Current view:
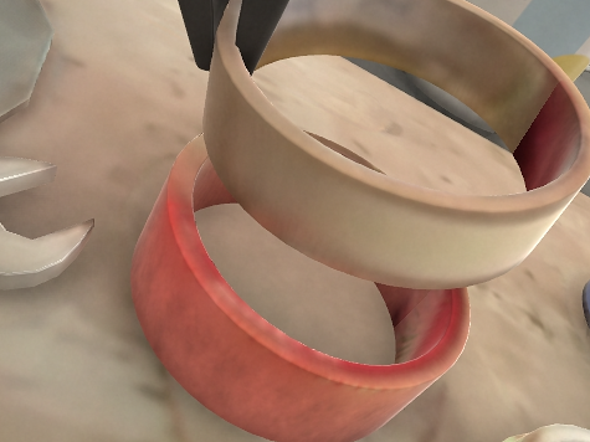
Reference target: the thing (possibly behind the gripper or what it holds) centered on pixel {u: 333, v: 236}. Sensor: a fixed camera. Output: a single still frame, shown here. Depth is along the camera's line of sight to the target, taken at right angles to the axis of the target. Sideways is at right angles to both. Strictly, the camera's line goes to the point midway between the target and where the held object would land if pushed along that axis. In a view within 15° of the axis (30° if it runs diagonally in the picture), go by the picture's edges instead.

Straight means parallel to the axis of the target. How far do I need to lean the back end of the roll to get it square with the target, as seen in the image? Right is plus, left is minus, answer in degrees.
10°
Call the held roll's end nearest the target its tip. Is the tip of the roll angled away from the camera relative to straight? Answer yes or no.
yes
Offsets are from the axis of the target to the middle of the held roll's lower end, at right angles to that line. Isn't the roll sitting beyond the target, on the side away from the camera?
Yes
